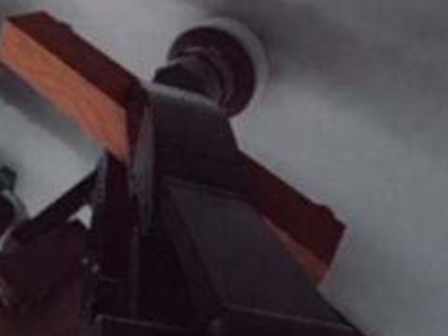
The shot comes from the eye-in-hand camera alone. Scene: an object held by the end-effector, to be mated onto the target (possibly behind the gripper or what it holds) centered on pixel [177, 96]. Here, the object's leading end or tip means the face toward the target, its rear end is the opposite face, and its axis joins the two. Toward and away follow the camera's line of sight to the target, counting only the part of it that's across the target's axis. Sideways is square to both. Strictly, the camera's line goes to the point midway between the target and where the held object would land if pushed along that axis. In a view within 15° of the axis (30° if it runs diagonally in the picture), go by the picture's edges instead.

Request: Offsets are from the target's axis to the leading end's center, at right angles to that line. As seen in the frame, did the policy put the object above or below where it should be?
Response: Below
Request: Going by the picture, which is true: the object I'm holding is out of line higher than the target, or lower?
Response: lower
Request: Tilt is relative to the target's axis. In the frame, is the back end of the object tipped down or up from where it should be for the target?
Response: up
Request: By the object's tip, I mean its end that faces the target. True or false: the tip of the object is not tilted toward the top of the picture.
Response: True
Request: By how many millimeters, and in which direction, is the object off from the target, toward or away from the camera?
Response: 2.1 mm toward the camera
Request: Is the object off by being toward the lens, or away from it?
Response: Toward the lens, 2.1 mm.
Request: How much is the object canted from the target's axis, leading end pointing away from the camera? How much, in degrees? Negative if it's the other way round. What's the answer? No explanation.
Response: -2.6
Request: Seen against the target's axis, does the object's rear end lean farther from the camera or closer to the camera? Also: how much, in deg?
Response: 2.6 degrees farther
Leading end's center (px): [179, 106]
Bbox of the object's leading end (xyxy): [68, 23, 332, 217]
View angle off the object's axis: 35.5 degrees
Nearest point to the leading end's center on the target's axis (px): [171, 101]
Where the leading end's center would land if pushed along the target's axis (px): [185, 101]
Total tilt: 4.5 degrees
